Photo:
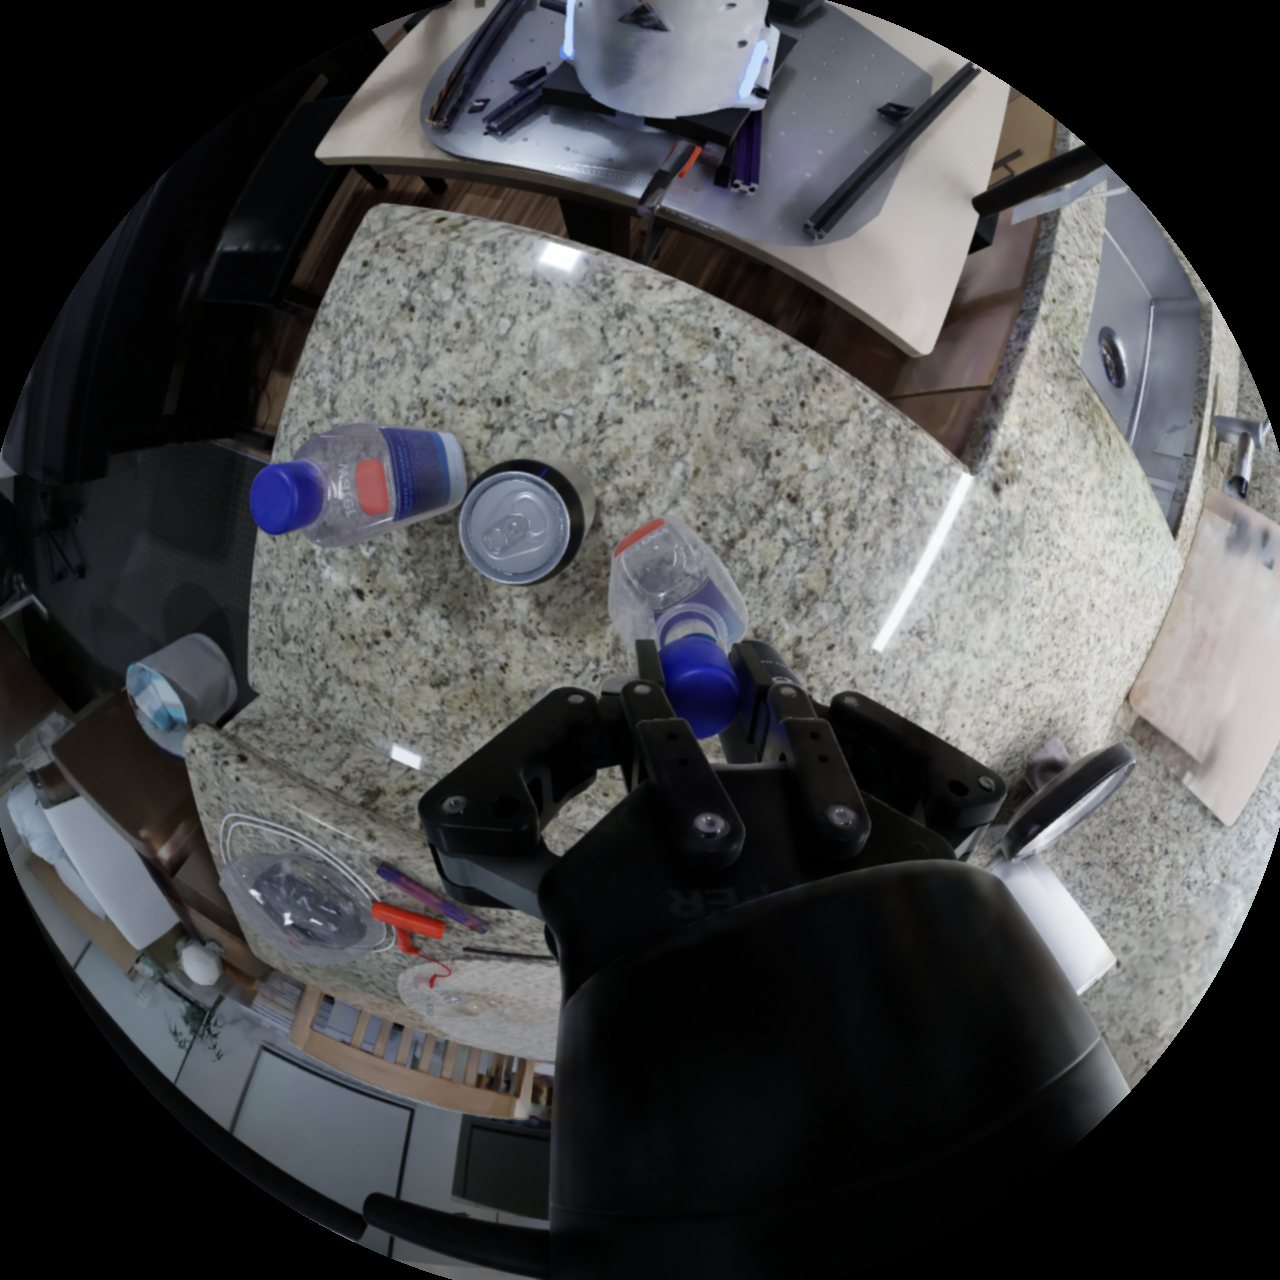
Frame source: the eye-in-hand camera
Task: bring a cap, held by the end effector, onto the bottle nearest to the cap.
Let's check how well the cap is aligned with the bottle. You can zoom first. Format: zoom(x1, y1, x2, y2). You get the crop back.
zoom(620, 590, 760, 730)
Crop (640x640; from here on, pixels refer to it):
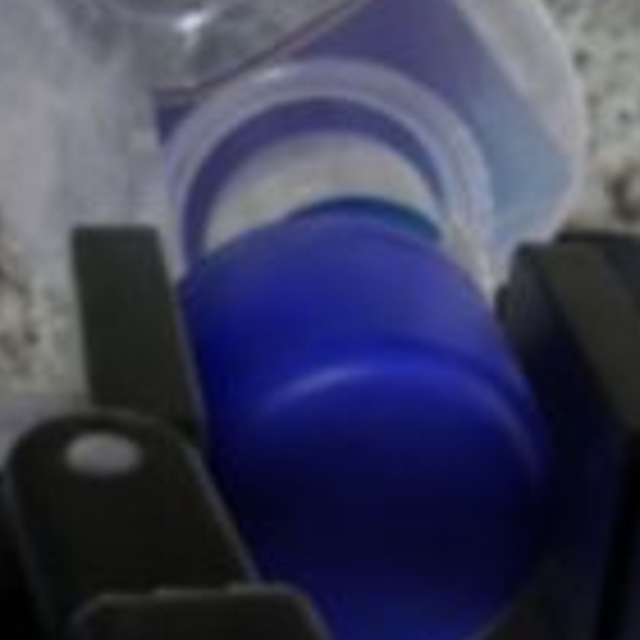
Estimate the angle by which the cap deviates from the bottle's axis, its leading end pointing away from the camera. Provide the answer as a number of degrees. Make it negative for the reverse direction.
-2
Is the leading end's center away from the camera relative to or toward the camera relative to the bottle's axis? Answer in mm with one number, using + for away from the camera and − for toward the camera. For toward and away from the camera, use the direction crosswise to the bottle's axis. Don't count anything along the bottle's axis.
2
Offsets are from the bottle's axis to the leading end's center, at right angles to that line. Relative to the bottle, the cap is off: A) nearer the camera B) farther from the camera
B
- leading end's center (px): (318, 381)
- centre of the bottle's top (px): (348, 316)
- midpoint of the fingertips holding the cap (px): (316, 338)
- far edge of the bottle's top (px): (388, 441)
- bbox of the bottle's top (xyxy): [199, 176, 494, 448]
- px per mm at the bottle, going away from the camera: 10.7
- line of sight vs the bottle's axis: 26°
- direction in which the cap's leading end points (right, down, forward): [-0.06, -0.41, 0.91]
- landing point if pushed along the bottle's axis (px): (308, 350)
